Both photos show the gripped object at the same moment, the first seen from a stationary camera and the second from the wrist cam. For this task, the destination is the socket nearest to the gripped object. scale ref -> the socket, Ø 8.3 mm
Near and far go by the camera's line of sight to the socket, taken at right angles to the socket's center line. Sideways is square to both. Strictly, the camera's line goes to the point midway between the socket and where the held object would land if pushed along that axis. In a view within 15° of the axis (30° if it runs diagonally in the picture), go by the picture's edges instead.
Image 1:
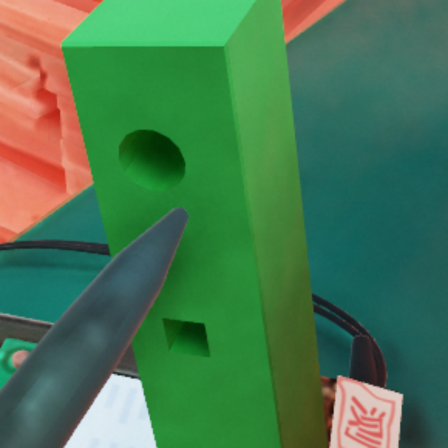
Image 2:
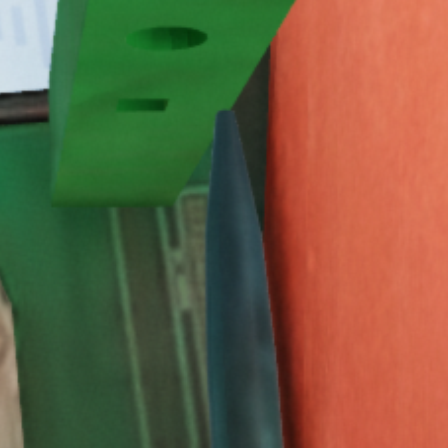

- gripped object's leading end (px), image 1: (181, 213)
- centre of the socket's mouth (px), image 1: (151, 160)
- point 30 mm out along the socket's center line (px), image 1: (31, 335)
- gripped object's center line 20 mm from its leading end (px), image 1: (104, 319)
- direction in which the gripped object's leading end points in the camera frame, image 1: [0.40, -0.44, 0.81]
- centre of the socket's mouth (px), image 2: (166, 38)
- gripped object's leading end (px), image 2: (224, 111)
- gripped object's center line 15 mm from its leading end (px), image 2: (234, 257)
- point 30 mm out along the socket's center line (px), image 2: (177, 345)
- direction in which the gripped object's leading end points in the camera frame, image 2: [-0.08, -0.94, 0.33]
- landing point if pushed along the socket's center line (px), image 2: (221, 44)
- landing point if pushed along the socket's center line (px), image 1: (201, 178)
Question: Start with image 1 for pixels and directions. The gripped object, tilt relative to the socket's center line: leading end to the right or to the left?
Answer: right
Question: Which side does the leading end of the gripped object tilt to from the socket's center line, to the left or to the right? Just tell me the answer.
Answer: right
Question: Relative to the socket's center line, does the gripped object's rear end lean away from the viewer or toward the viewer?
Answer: toward
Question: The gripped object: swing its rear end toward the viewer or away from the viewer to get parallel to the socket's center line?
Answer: away
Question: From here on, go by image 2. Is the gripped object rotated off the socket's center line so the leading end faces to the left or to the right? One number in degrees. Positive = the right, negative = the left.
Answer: -1
